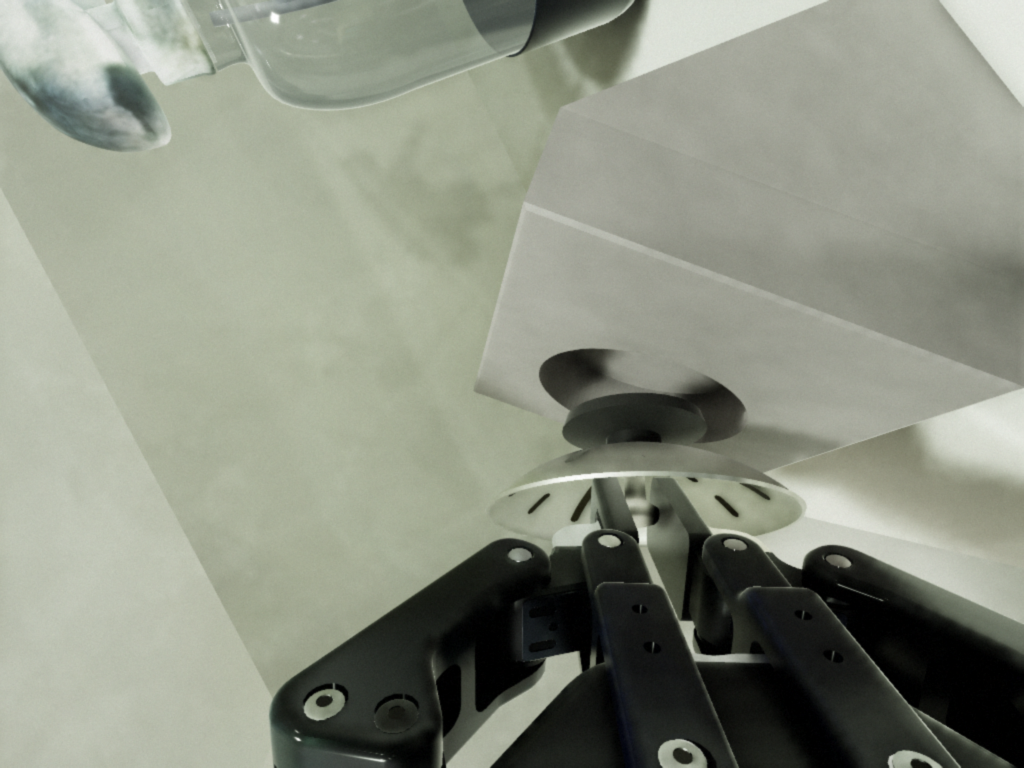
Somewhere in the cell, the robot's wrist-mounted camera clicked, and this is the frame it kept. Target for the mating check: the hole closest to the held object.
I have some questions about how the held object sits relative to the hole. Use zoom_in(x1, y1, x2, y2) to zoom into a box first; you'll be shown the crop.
zoom_in(430, 170, 800, 540)
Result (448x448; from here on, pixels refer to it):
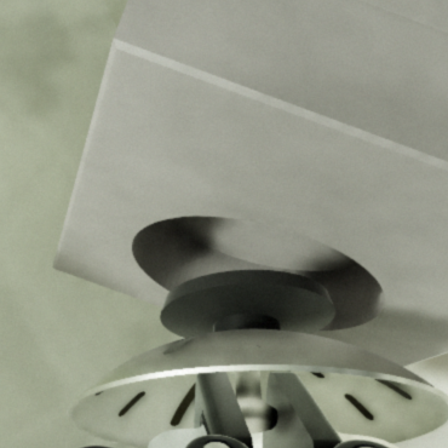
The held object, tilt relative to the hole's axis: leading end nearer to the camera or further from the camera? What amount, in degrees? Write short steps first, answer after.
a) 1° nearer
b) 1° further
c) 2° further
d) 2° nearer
If it were straight, the held object would be seen about 69° from end-on
It's seen about 68° from end-on
Its rear end leans 69 - 68 = 1° nearer to the camera, so its leading end points further from the camera
=> b
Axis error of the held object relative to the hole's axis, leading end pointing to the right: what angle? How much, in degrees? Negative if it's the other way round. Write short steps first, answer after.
Leading end at [245, 303]
30 mm back along its center line: [251, 425]
If it were straight, that would be at [215, 420]
The difference has a component of 36.7 px to the right
At about 4.46 px/mm, that's 36.7 / 4.46 = 8.2 mm
Its rear end leans asin(8.2 / 30) = 16° that way, so its leading end points to the left
=> -16
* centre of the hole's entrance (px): [251, 280]
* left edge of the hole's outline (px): [131, 250]
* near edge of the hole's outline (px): [265, 224]
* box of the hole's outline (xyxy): [131, 215, 385, 330]
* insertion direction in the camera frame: [0.31, -0.88, 0.36]
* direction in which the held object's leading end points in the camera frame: [0.04, -0.90, 0.43]
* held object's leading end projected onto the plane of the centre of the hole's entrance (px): [251, 278]
